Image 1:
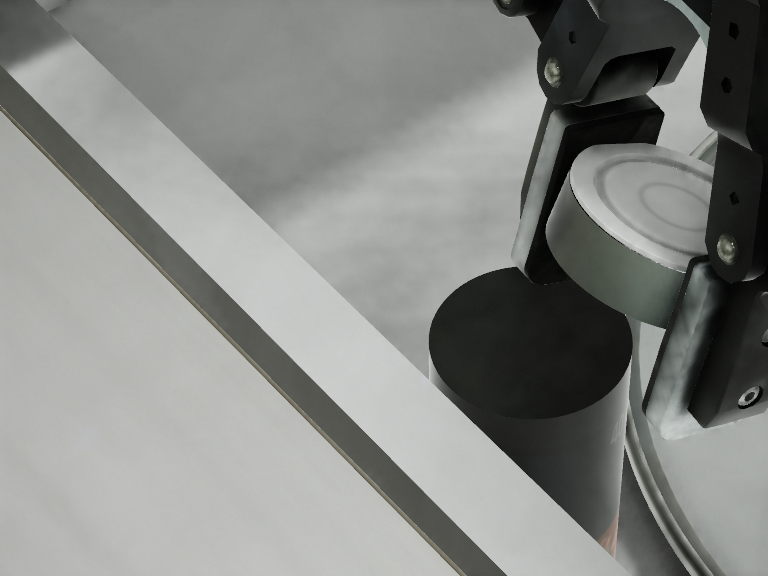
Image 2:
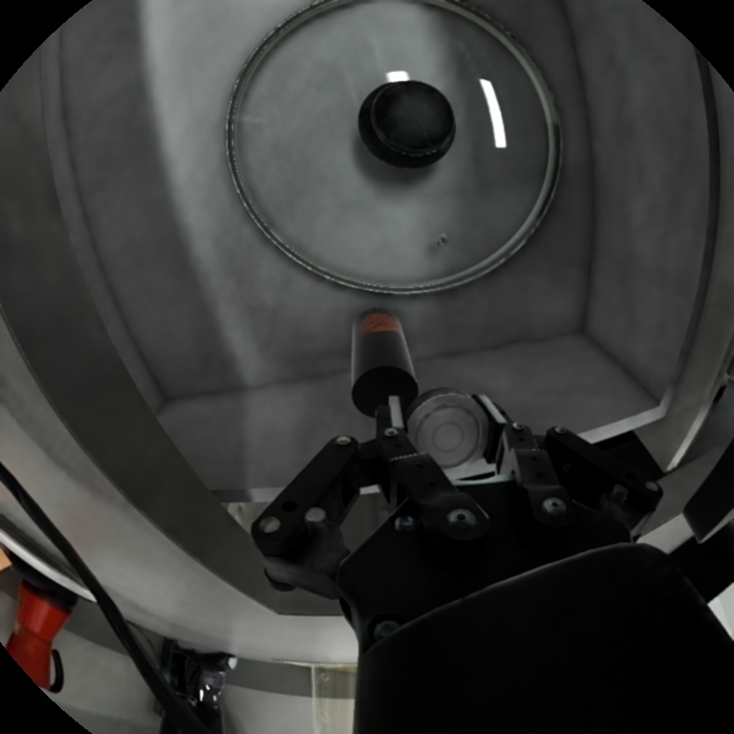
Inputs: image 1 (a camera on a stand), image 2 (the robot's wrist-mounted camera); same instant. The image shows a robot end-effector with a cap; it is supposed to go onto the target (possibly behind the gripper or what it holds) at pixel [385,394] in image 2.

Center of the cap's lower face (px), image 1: (651, 264)
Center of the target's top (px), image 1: (530, 340)
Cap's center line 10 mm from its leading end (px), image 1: (672, 219)
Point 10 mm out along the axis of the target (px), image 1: (531, 306)
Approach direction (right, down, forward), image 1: [0.02, 0.68, 0.74]
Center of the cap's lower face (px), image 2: (442, 427)
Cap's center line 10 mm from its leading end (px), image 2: (446, 435)
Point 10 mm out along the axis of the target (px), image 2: (386, 405)
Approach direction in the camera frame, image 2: [-0.03, -0.55, 0.84]
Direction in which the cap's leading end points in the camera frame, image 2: [0.01, -0.17, 0.99]
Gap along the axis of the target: 39.9 mm
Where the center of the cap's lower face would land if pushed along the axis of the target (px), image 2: (427, 380)
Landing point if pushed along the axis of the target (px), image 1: (638, 406)
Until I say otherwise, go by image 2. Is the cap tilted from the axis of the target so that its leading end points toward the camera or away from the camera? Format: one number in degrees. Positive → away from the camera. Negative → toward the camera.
23
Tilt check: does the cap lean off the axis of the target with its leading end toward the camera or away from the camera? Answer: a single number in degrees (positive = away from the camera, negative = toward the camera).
23
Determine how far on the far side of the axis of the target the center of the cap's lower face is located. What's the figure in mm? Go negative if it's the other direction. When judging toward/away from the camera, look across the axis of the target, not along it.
-3.6
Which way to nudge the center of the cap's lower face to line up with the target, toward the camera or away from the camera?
Away
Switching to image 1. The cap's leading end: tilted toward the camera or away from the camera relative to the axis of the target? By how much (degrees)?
15° toward
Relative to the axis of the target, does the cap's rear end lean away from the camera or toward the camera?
Away
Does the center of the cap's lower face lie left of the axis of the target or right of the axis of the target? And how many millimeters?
21.7 mm right
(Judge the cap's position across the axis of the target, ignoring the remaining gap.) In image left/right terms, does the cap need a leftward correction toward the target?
Yes
